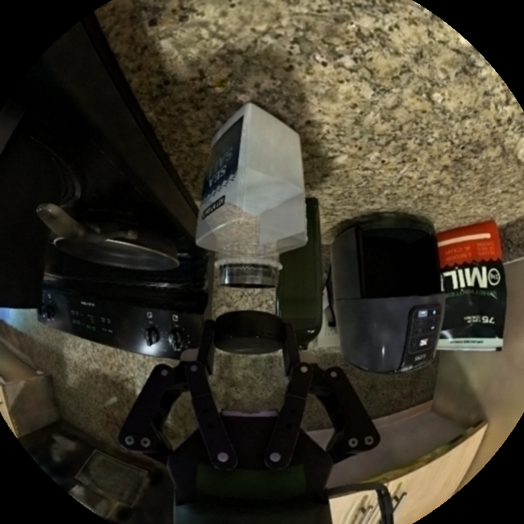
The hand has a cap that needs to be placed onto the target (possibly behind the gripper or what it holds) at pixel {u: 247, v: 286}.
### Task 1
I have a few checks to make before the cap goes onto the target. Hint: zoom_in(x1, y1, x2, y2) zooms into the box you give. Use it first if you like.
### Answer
zoom_in(180, 240, 300, 360)
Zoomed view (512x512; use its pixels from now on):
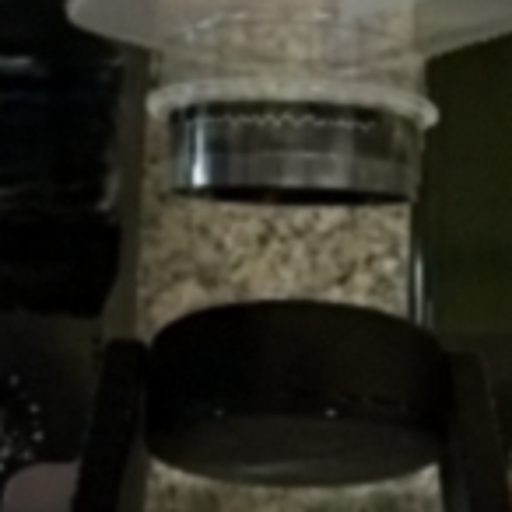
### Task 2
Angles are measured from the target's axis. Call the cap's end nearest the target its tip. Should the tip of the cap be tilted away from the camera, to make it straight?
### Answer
No
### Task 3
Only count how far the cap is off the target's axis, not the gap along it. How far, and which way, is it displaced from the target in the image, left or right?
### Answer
2.1 mm right
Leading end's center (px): (296, 358)
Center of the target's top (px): (289, 197)
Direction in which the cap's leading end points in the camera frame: [-0.01, -0.79, 0.62]
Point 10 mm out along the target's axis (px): (287, 249)
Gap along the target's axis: 30.6 mm
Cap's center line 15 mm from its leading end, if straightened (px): (294, 436)
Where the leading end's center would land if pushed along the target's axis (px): (300, 197)
